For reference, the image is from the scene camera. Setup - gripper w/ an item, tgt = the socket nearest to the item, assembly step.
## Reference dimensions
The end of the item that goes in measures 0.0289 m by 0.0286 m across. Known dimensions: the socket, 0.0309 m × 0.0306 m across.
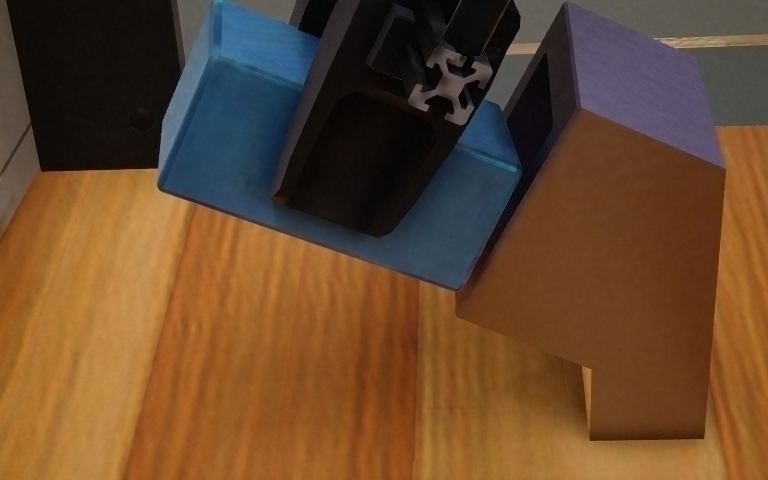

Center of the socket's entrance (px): (513, 149)
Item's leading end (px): (483, 198)
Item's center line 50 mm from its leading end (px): (241, 110)
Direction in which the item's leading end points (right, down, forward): [0.91, 0.32, 0.27]
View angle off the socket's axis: 76 deg
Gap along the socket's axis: 2.7 mm
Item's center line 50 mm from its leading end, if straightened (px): (242, 101)
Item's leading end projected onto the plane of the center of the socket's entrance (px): (495, 203)
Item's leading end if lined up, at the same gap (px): (501, 144)
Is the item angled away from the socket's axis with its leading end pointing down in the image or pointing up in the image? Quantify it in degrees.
Up, 2 deg
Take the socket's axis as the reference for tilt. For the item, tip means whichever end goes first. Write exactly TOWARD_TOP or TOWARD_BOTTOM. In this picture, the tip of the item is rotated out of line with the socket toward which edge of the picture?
TOWARD_TOP
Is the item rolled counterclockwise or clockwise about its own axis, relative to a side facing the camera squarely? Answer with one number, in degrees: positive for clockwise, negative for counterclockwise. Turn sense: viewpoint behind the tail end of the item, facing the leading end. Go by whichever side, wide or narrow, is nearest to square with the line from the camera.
23
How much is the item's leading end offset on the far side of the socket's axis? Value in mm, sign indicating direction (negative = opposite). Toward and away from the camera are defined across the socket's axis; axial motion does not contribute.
-3.3
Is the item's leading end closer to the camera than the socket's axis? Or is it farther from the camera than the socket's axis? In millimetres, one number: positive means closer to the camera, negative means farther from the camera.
3.3
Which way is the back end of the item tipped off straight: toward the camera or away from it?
The back end is tipped toward the camera.
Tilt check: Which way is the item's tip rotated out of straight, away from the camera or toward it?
The tip is rotated 5° away from the camera.
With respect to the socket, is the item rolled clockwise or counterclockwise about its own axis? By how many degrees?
Counterclockwise, 7 deg
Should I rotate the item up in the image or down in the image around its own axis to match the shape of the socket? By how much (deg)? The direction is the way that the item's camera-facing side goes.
Down, 7 deg
